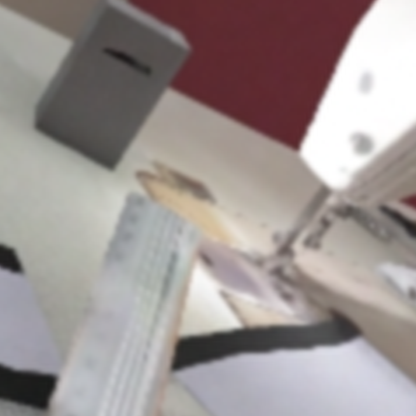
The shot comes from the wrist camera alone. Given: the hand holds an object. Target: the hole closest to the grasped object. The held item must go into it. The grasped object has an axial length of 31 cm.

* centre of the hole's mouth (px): (127,59)
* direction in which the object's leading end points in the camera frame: [0.32, -0.55, 0.77]
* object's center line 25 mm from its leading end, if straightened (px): (176,241)
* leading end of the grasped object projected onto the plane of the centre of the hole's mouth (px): (124,65)

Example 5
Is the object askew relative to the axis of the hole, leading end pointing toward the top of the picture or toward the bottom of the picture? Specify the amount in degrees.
13° up

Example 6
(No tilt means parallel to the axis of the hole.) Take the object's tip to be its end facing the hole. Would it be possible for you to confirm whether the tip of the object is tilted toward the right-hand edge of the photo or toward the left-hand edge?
It is tilted toward the right-hand edge.

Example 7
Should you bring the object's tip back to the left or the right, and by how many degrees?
The left, 16°

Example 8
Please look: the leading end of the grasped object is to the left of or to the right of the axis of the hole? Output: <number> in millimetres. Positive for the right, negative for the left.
-1.1

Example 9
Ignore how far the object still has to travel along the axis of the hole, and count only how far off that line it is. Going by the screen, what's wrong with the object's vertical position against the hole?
It's low

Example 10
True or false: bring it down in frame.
False
